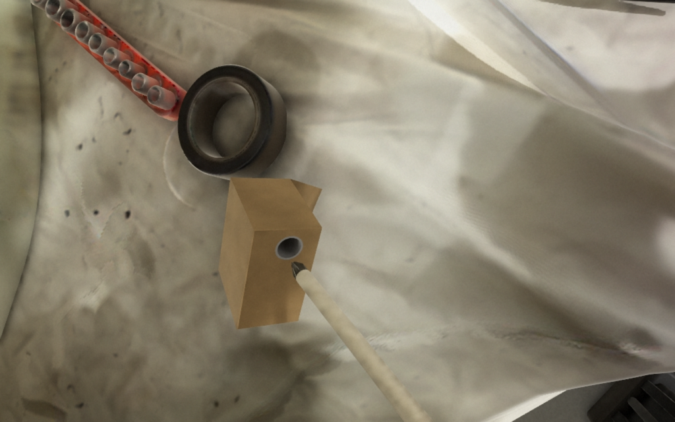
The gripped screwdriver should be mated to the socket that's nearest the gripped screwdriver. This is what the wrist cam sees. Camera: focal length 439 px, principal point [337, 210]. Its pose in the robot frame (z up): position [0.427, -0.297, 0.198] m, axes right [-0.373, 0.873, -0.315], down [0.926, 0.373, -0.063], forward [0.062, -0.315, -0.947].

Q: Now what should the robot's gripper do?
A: Swing the gripped screwdriver's tail end 8 degrees to the left, pivoting on its leading end. Move the gripped screwdriver 5.5 mm away from the viewer. Then push it straight in.
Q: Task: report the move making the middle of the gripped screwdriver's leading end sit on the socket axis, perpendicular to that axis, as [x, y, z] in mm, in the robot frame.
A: [2.4, 2.3, -4.5]
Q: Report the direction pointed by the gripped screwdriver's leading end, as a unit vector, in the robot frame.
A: [-0.19, -0.84, -0.50]
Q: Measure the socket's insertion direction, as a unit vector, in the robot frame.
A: [-0.30, -0.78, -0.56]
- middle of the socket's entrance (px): [289, 248]
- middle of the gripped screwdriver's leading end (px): [293, 263]
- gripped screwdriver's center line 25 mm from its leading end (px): [333, 314]
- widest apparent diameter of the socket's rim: 25 px
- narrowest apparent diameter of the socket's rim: 18 px
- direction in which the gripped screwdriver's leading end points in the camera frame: [-0.51, -0.46, 0.73]
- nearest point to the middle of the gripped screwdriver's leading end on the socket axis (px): [302, 272]
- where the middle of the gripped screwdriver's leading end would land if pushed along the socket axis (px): [280, 238]
